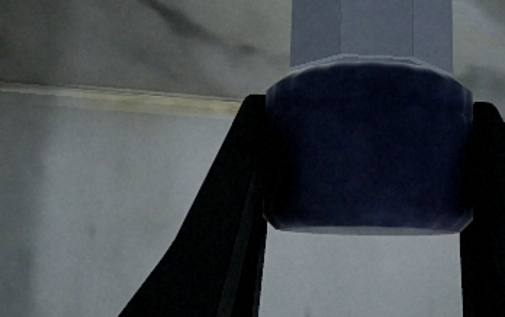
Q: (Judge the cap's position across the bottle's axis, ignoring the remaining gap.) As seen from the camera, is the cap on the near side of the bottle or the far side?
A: near

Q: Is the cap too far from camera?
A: No
